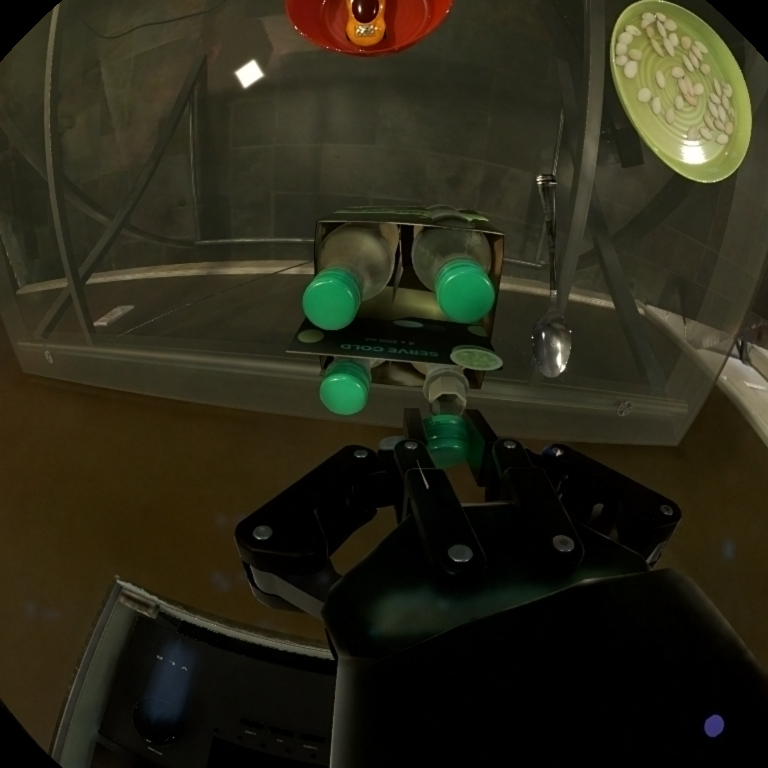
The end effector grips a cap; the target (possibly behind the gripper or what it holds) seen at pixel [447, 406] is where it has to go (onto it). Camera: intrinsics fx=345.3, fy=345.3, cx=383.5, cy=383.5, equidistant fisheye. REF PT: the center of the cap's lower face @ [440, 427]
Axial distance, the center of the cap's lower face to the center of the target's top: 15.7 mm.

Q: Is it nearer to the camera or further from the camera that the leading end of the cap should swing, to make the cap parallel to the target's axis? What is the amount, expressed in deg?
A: 19.2° further
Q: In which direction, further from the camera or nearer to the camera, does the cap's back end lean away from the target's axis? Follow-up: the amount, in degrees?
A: 19.2° further
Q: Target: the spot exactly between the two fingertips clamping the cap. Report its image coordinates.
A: [440, 426]
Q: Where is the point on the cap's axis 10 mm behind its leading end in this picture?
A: [442, 445]
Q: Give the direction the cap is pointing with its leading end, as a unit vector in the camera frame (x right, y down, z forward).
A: [0.00, -0.81, 0.58]
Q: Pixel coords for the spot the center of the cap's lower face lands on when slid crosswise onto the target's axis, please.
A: [449, 426]
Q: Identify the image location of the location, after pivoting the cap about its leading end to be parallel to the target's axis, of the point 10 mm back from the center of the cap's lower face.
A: [441, 441]
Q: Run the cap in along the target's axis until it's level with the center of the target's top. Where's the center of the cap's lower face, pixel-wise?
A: [439, 406]
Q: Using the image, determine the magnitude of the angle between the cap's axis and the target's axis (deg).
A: 19.3
